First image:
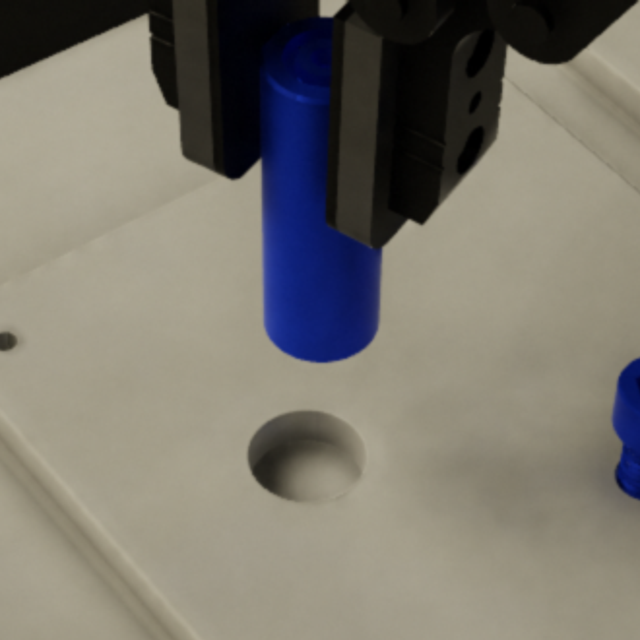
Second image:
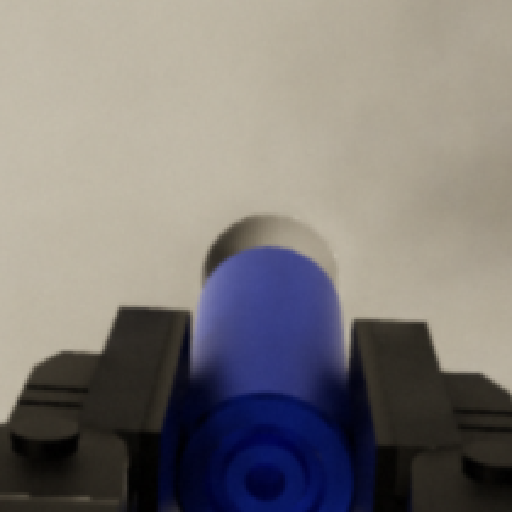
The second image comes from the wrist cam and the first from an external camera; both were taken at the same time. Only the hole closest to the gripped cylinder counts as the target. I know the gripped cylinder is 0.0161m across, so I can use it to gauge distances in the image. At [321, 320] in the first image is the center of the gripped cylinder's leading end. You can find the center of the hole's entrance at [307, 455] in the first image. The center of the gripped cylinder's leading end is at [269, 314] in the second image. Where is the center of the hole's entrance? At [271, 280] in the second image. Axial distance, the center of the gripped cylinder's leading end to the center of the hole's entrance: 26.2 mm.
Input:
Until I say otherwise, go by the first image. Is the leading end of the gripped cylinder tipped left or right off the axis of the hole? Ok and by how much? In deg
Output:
right, 1 degree
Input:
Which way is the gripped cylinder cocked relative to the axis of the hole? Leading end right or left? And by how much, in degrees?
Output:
right, 1 degree
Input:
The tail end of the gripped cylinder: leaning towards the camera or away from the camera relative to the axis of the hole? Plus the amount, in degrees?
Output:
towards, 1 degree
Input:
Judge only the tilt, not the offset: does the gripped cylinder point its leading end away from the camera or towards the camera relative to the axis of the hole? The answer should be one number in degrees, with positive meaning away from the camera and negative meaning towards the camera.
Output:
1
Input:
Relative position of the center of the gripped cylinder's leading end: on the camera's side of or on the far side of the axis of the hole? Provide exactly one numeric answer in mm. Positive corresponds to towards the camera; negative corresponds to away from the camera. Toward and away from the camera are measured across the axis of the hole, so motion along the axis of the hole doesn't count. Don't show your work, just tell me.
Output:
-2.6
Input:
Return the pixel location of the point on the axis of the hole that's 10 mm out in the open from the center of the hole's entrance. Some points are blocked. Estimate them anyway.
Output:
[308, 410]
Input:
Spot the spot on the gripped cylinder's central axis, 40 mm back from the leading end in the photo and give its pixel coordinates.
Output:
[324, 111]
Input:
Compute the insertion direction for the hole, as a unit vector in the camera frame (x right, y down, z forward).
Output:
[-0.07, 0.67, 0.74]
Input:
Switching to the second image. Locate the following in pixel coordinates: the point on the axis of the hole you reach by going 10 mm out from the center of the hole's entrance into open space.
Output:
[270, 301]
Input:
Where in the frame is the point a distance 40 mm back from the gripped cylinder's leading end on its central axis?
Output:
[266, 443]
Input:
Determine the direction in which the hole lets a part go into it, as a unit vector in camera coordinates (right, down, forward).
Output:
[0.08, -0.21, 0.97]
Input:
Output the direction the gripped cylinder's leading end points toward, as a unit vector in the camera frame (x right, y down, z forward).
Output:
[0.08, -0.23, 0.97]
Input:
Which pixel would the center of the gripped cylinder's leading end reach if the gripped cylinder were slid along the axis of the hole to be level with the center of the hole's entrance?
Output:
[270, 258]
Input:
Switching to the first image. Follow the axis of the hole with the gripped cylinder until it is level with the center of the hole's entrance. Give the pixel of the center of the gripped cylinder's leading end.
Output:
[317, 441]
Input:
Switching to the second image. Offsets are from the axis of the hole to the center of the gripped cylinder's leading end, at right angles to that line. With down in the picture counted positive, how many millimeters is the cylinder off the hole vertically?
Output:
-3.0 mm
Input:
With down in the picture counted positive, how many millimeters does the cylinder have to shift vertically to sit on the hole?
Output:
3.0 mm
